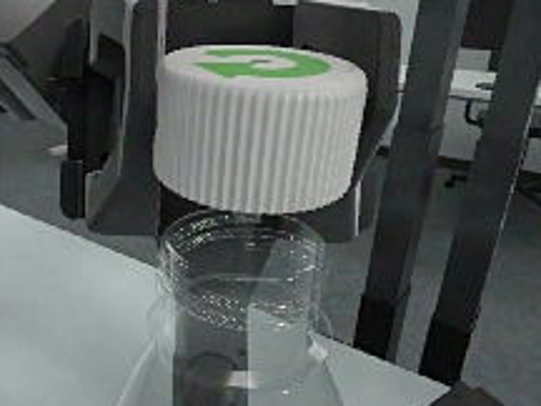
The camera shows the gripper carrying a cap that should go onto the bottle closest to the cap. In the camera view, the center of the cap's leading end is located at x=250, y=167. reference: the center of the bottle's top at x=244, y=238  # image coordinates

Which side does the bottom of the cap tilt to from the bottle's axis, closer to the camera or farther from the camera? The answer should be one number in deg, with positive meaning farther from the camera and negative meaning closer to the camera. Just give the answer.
5.4
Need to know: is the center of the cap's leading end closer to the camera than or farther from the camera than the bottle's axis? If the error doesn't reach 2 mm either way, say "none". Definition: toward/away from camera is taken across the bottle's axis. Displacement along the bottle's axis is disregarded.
farther
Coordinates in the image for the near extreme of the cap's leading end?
x=247, y=213
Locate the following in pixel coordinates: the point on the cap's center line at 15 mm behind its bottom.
x=259, y=75
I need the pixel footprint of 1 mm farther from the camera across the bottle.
2.7
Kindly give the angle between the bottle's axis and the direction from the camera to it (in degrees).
63.8 degrees
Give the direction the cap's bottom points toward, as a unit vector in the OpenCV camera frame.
[-0.04, 0.89, 0.45]
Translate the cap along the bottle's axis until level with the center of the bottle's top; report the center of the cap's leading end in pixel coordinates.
x=246, y=229
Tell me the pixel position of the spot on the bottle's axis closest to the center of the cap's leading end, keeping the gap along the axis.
x=248, y=173
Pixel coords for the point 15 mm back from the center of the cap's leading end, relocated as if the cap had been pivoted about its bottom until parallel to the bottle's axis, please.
x=257, y=73
